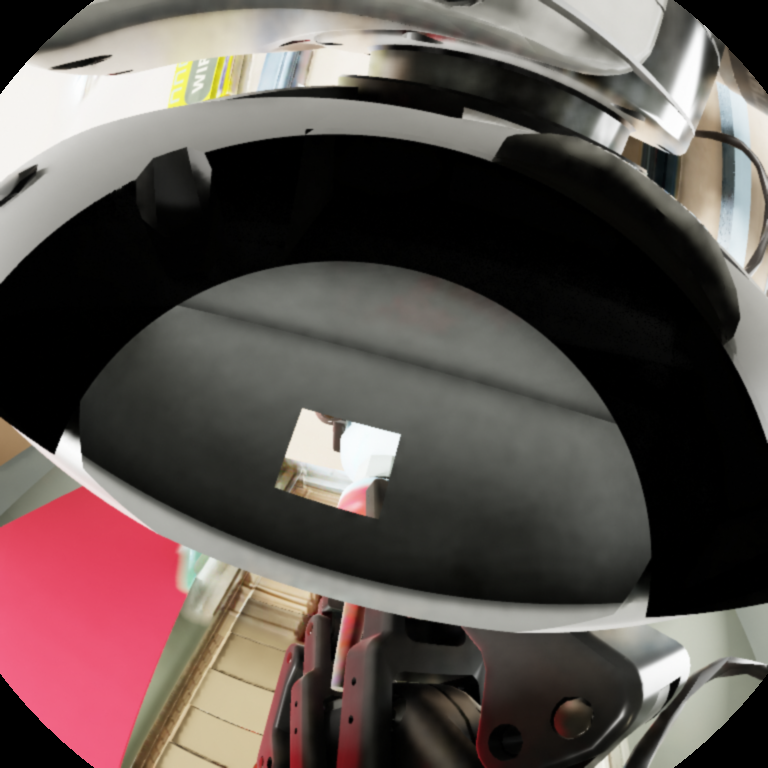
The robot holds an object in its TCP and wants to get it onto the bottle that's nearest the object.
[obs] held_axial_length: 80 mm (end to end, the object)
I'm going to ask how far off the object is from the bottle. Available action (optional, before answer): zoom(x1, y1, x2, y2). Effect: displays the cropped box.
zoom(250, 400, 530, 680)
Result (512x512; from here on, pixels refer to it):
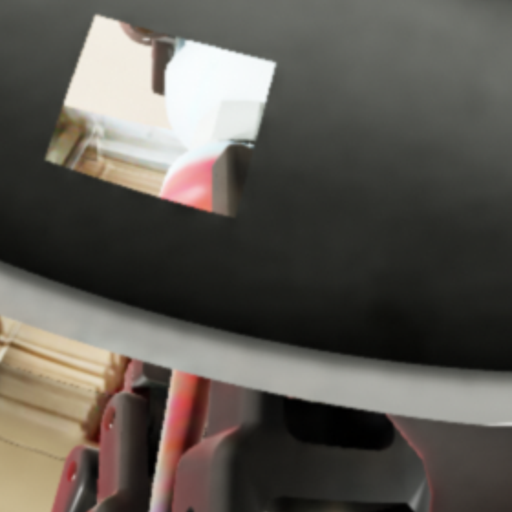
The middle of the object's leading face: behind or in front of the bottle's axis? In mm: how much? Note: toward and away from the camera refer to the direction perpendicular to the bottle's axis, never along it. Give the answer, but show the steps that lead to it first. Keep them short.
Leading end at [228, 195], bottle at [236, 176]
Gap along the axis ≈ 8.8 mm
Pushed straight on, it lands at [234, 169]
Its miss has a component of 5.9 px toward the viewer
Scale that way ≈ 2.89 px/mm
Offset = 5.9 / 2.89 = 2.0 mm
Answer: In front, 2.0 mm
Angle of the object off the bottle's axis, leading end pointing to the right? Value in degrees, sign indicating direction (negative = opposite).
-2
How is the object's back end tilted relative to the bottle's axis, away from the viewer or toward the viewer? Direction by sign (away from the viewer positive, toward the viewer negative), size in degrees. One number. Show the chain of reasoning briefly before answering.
Leading end at [228, 195]
50 mm back along its center line: [196, 371]
If it were straight, that would be at [183, 386]
The difference has a component of 15.1 px toward the viewer
At about 2.35 px/mm, that's 15.1 / 2.35 = 6.4 mm
Its back end leans asin(6.4 / 50) = 7° that way, so its leading end points away from the viewer
Answer: -7
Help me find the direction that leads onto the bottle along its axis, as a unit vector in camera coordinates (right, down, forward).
[0.14, -0.41, 0.90]
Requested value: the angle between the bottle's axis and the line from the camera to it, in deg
45°
